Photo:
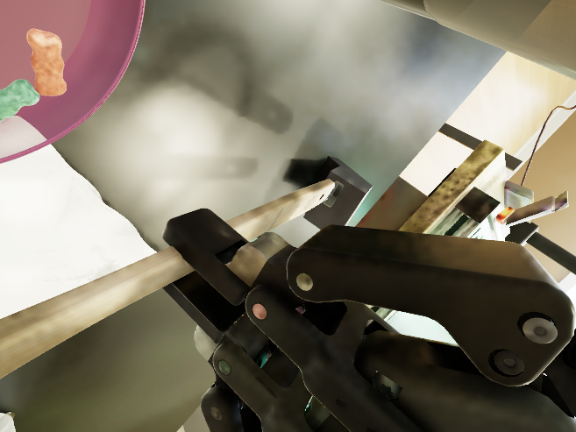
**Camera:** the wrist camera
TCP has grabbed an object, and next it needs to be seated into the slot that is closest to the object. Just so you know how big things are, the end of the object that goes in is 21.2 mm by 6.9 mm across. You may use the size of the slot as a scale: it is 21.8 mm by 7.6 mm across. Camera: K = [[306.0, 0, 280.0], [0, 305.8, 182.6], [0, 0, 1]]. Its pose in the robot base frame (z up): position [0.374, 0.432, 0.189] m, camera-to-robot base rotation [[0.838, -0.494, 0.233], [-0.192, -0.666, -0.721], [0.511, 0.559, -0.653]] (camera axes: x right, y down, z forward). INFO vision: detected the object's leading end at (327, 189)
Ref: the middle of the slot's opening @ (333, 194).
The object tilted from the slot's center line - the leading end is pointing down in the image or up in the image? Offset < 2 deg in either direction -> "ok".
ok
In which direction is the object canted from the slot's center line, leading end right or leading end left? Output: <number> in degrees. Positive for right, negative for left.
4
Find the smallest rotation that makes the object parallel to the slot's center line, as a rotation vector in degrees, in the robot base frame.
[2, 3, -1]
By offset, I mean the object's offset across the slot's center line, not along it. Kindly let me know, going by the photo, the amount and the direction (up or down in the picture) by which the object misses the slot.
Up, 8.5 mm
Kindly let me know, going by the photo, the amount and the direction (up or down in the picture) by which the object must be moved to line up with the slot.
Down, 8.5 mm
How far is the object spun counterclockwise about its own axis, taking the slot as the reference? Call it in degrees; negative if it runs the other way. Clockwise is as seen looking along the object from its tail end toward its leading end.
-3
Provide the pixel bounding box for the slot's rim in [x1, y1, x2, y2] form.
[323, 181, 343, 206]
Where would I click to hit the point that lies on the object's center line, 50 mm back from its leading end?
(301, 202)
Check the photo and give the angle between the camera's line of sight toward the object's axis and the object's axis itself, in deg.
22 deg
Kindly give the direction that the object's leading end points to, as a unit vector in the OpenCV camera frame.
[0.47, -0.16, 0.87]
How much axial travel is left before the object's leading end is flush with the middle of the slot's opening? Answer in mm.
Hard to tell from this far: about 6 to 34 mm. A closer look would help.
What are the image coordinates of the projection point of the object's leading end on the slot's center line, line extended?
(326, 199)
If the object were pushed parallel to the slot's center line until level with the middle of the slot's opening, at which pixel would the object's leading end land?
(334, 184)
